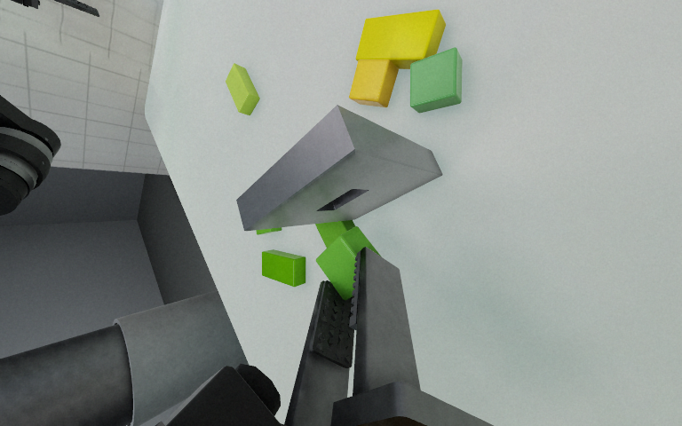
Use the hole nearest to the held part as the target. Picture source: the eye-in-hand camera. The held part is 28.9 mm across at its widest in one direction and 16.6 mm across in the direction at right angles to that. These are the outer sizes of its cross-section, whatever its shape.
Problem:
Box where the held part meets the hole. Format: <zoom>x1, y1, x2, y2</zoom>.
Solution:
<zoom>230, 150, 390, 310</zoom>
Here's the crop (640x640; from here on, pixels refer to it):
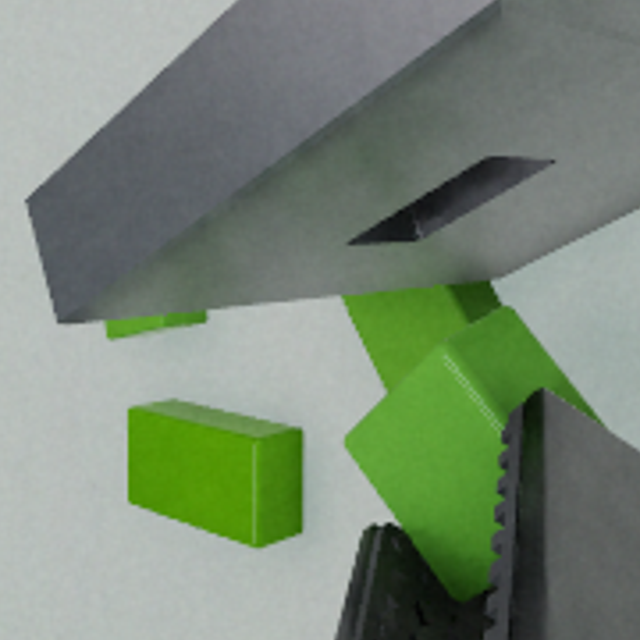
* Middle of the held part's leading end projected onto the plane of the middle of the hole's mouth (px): (374, 232)
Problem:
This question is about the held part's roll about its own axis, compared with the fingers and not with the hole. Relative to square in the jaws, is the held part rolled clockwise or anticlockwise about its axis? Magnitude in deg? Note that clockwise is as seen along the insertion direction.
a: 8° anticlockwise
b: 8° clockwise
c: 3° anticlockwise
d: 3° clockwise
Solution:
a
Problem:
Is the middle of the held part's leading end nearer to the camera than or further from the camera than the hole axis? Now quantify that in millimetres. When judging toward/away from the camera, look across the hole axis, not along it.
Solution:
Further, 1.7 mm
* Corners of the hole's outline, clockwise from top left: (341, 245), (488, 155), (559, 160), (417, 241)
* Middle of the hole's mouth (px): (449, 203)
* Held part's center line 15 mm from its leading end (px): (486, 457)
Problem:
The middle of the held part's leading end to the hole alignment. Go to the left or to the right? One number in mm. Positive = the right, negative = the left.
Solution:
11.8
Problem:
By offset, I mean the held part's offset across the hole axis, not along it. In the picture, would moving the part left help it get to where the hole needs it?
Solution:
No
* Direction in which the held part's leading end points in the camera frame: [-0.60, -0.77, 0.20]
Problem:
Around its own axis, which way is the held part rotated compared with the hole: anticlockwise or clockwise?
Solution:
Anticlockwise
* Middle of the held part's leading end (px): (421, 372)
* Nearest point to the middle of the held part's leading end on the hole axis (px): (499, 343)
